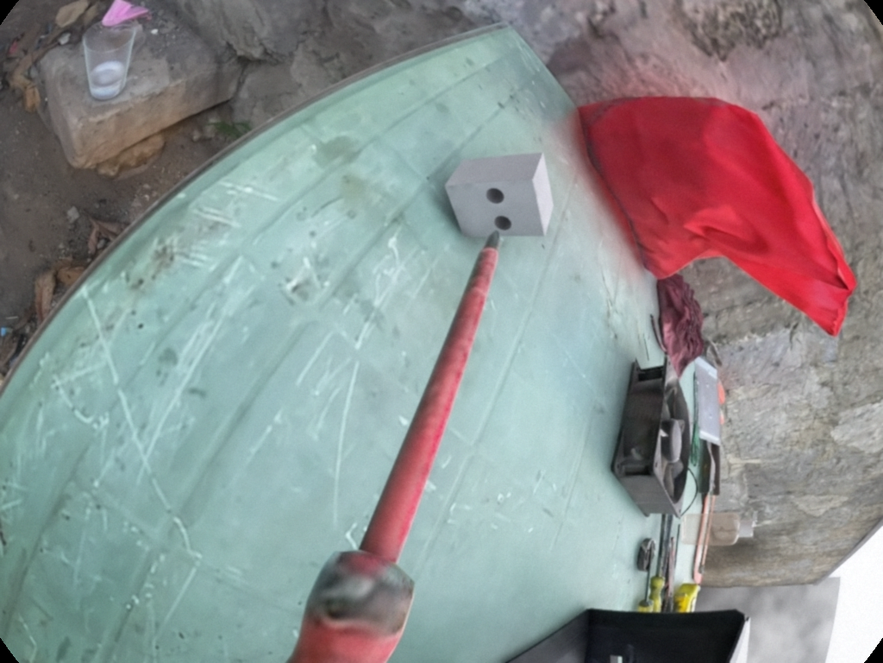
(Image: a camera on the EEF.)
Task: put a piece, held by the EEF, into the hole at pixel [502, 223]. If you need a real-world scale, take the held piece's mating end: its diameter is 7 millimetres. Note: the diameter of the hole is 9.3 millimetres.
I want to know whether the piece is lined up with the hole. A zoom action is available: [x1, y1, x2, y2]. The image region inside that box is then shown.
[440, 160, 570, 290]
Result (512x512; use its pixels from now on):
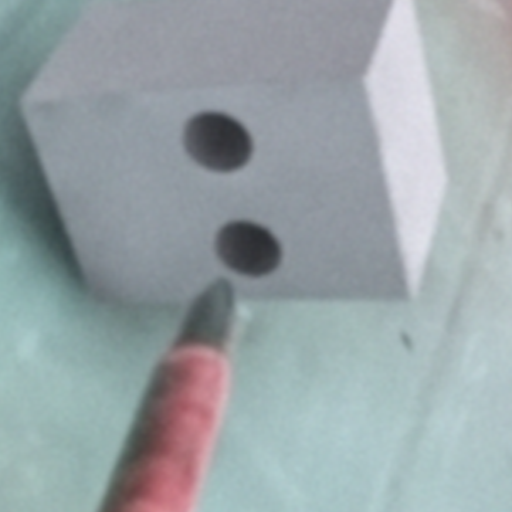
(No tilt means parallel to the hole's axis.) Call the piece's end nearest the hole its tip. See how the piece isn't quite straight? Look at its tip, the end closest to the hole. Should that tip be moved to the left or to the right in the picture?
Right
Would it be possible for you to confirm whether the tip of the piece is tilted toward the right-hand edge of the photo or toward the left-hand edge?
It is tilted toward the left-hand edge.
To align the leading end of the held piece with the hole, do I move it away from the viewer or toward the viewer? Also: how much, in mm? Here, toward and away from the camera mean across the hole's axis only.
8.1 mm away
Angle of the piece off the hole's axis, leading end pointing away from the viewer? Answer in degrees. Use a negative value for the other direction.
14
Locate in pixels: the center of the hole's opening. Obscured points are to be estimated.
(248, 249)
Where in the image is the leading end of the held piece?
(220, 288)
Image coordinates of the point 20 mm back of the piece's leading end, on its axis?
(193, 368)
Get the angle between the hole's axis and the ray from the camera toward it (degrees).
40
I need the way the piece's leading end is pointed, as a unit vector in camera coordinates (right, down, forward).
[0.27, -0.65, 0.72]
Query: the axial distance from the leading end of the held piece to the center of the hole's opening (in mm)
18.6
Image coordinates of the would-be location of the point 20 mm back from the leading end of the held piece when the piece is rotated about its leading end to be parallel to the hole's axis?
(172, 398)
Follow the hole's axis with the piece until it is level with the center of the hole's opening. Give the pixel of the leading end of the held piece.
(259, 201)
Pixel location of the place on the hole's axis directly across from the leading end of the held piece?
(210, 337)
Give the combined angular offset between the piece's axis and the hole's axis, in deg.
15
